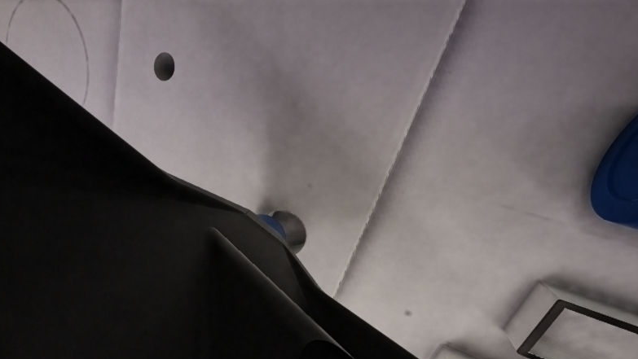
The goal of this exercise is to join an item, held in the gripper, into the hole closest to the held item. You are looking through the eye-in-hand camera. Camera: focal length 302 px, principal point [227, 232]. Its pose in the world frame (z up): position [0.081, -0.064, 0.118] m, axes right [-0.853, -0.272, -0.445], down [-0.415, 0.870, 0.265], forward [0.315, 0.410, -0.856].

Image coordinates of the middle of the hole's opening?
[281, 234]
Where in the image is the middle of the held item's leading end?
[261, 238]
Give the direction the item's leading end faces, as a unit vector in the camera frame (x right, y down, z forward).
[0.35, -0.19, 0.92]
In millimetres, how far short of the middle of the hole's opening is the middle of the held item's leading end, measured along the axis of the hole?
9.5 mm
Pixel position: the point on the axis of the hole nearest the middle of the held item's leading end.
[272, 242]
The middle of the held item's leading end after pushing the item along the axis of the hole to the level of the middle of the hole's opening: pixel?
[270, 230]
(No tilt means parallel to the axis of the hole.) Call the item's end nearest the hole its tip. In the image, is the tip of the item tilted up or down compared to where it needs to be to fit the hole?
down
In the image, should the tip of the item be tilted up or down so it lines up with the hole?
up
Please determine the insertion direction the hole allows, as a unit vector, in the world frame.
[0.00, 0.00, -1.00]
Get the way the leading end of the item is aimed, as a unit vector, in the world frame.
[0.07, 0.12, -0.99]
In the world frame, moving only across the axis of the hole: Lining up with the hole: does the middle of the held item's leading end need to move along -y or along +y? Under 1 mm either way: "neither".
neither
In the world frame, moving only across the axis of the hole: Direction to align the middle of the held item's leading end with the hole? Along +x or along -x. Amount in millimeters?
-x, 3.9 mm
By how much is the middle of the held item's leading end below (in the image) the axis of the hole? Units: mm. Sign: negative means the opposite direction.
-0.7
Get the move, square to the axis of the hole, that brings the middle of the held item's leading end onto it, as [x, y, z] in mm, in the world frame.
[-3.9, -0.5, 0.0]
